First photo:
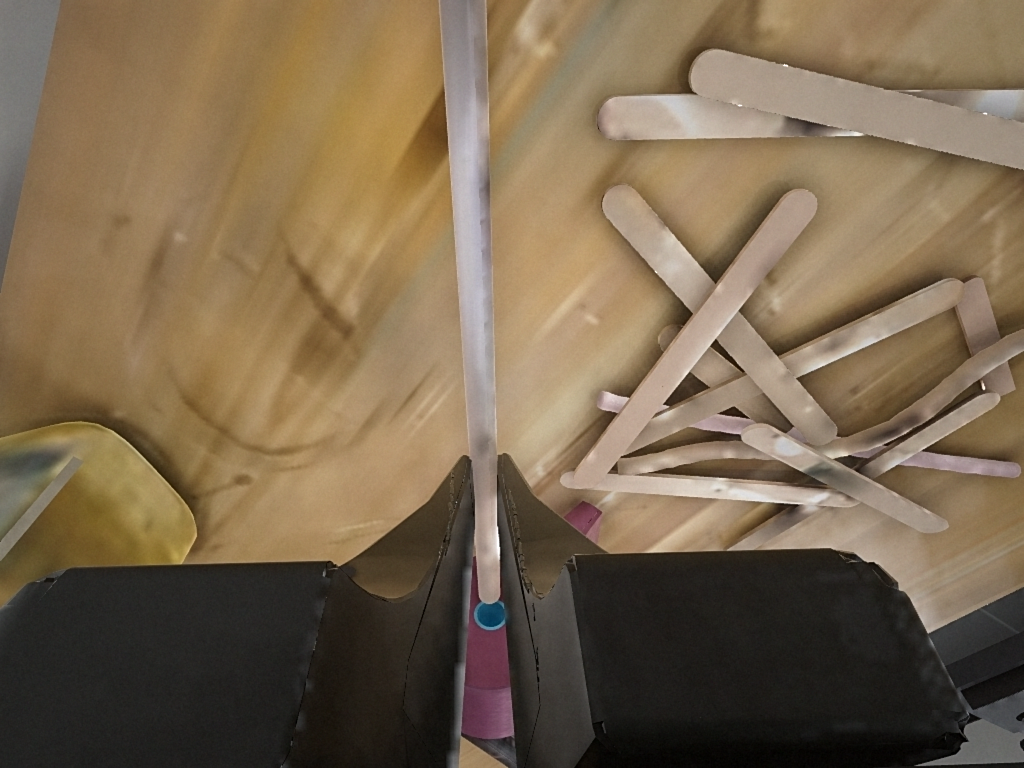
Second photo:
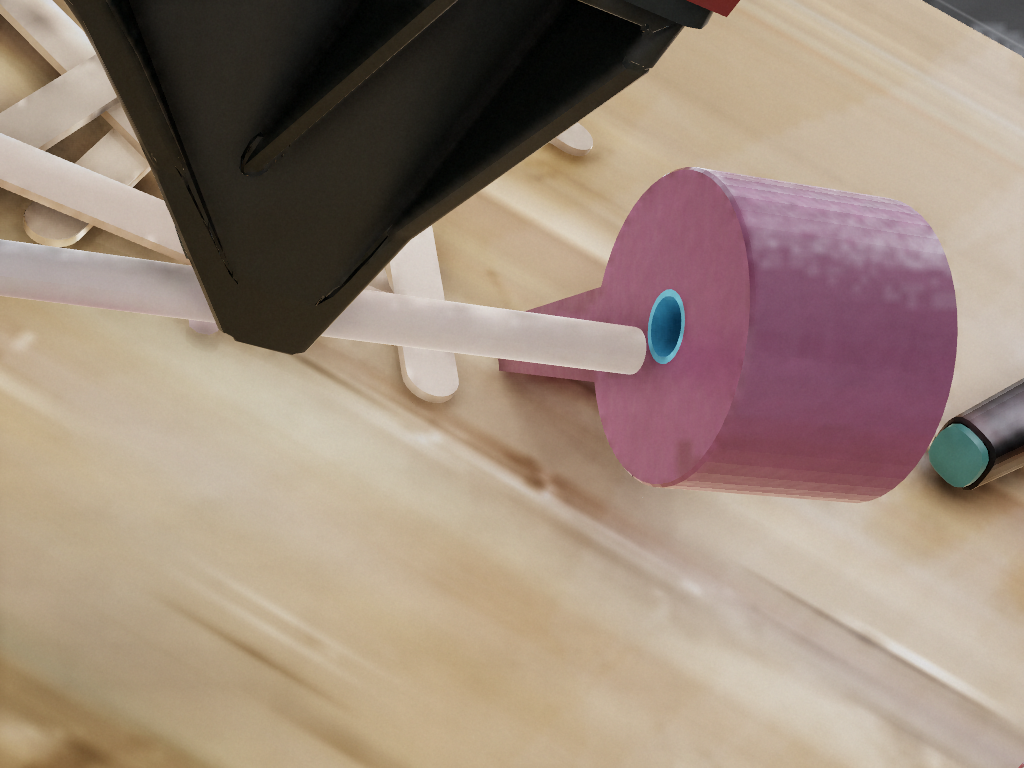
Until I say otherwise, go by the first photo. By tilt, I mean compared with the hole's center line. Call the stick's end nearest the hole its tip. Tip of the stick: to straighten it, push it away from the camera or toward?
Toward
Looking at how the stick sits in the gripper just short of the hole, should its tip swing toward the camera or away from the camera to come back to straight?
Its tip should swing 2.0° toward the camera.
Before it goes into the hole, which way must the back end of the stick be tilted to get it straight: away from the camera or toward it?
The back end must be tilted 2.0° away from the camera.
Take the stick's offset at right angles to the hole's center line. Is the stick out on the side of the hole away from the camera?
Yes
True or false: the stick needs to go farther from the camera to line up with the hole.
False
